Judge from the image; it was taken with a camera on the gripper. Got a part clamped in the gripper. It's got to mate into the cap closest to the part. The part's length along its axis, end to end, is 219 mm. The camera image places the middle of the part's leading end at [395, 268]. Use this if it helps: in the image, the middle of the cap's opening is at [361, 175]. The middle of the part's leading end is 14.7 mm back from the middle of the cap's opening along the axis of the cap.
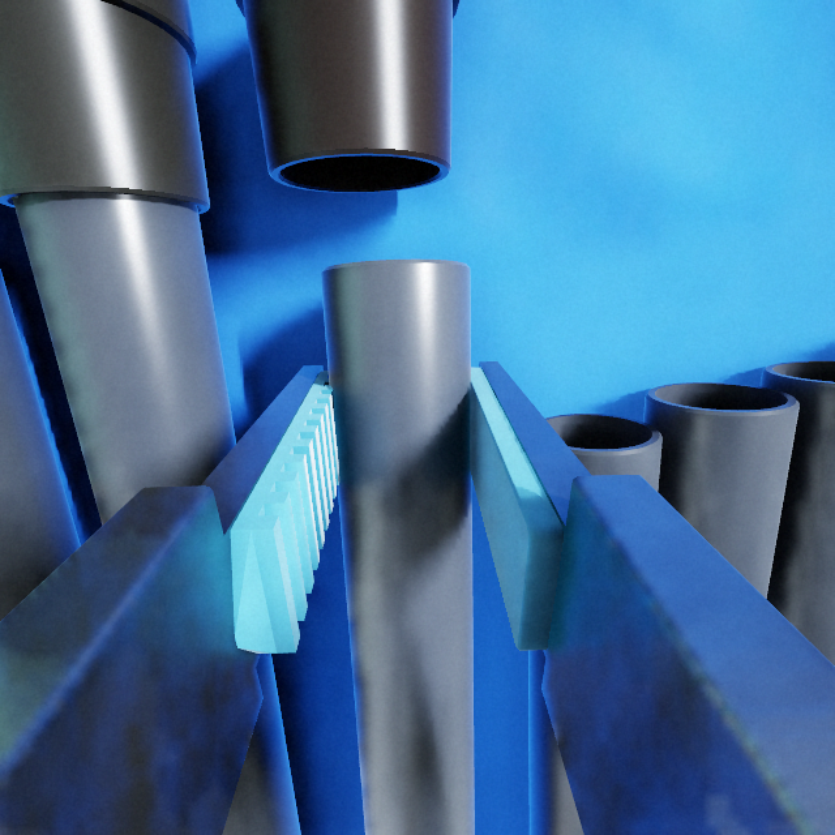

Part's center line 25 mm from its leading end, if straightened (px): [402, 410]
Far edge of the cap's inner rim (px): [364, 191]
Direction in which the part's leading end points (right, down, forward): [-0.03, -0.97, -0.22]
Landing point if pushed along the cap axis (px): [390, 171]

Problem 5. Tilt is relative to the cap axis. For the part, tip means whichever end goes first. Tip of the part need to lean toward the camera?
Yes

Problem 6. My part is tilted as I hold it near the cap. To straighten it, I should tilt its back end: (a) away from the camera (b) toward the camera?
a
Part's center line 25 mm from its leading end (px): [402, 413]
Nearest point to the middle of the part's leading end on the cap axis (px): [368, 270]

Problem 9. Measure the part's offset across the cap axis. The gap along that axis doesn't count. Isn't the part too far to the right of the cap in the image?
Yes

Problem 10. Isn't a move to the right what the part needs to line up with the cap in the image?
No

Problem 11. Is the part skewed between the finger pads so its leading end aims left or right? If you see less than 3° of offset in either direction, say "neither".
neither

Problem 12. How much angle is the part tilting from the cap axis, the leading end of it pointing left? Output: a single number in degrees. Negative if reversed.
-1

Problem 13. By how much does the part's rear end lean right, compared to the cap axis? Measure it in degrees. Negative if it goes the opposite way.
-1

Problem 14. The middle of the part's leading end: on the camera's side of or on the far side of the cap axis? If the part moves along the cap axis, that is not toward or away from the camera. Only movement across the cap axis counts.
Camera's side
